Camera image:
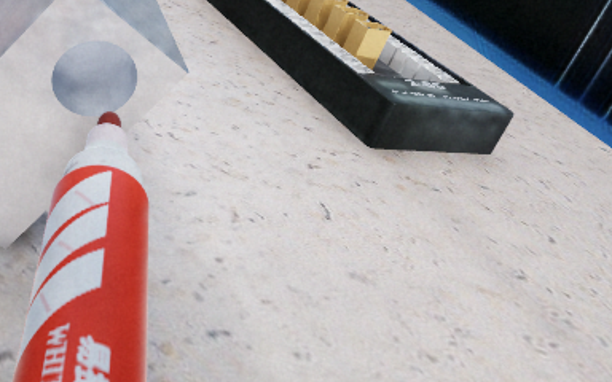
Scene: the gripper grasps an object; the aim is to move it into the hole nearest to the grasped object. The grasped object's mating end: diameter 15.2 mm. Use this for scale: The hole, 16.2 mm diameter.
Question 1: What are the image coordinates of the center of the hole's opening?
[94, 79]

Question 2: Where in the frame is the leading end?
[110, 115]

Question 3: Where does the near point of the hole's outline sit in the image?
[86, 41]

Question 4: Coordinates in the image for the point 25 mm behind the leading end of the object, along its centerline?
[100, 199]

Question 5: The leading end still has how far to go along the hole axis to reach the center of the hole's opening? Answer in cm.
0.1 cm

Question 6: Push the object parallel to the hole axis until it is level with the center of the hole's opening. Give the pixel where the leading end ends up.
[109, 111]

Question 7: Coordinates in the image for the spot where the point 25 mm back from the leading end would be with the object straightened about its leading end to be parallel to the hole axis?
[128, 199]

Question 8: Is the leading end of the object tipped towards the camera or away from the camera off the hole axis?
away

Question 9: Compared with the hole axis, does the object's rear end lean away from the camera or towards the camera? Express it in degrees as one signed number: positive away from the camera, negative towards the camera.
-2.1

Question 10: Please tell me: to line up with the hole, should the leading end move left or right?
left

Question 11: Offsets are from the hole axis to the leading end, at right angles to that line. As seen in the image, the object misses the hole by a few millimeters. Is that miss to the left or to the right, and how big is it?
To the right, 2 mm

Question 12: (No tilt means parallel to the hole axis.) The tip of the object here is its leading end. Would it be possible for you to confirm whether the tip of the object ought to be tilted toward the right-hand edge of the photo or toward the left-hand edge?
It ought to be tilted toward the left-hand edge.

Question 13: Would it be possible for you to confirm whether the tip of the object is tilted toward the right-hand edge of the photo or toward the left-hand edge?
It is tilted toward the right-hand edge.

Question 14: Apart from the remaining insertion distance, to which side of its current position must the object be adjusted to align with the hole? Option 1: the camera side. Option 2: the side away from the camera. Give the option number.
1

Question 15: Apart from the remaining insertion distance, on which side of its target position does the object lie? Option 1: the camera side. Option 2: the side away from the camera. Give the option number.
2
